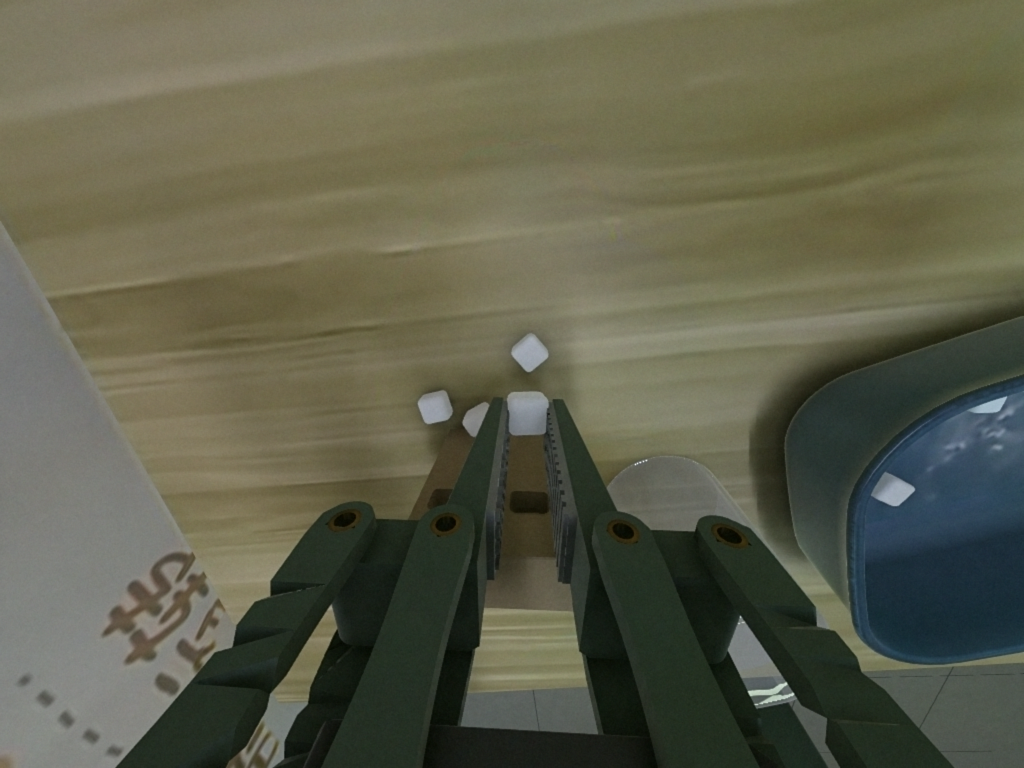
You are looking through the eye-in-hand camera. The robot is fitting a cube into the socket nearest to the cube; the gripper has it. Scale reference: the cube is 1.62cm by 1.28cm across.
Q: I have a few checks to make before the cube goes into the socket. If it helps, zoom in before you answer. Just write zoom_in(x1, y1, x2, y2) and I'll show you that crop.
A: zoom_in(390, 350, 590, 550)
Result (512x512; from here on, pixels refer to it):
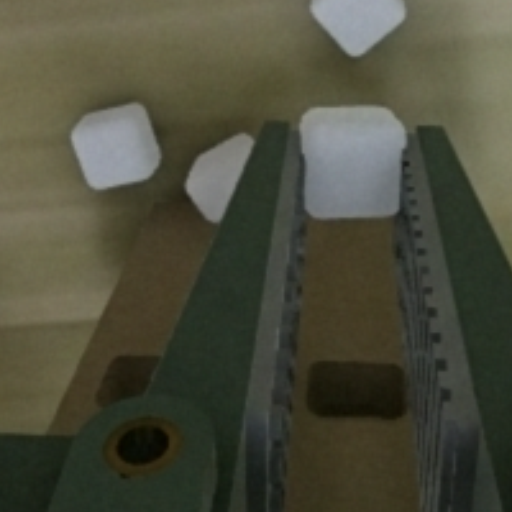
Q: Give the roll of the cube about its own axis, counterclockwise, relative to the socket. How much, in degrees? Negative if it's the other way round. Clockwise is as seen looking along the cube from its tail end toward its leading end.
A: 10
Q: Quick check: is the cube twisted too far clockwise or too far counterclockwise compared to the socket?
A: counterclockwise
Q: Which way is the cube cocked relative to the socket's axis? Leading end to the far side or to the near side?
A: near side
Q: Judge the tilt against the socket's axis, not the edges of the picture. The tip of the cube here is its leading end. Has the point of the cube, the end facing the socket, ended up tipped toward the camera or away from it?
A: Toward the camera
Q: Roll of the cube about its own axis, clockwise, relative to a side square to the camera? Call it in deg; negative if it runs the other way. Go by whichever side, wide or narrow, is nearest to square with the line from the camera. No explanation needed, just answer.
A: -11
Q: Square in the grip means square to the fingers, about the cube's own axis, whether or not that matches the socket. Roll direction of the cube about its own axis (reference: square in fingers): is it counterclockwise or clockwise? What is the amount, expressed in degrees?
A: counterclockwise, 9°
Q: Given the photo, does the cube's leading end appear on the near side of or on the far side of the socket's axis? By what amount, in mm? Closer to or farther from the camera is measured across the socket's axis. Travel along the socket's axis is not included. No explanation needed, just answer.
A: far side, 6.9 mm
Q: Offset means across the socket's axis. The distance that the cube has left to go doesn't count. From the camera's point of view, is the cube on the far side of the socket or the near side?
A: The far side
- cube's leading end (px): (349, 206)
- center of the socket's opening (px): (356, 388)
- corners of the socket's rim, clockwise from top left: (307, 360), (403, 363), (409, 419), (304, 415)
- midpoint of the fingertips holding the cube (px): (351, 194)
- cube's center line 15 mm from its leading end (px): (351, 121)
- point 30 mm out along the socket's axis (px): (361, 236)
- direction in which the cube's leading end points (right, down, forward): [-0.02, 0.96, 0.28]
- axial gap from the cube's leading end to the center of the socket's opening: 31.7 mm
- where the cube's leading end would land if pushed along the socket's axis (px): (345, 361)
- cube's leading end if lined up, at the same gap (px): (361, 227)
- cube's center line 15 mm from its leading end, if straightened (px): (351, 124)
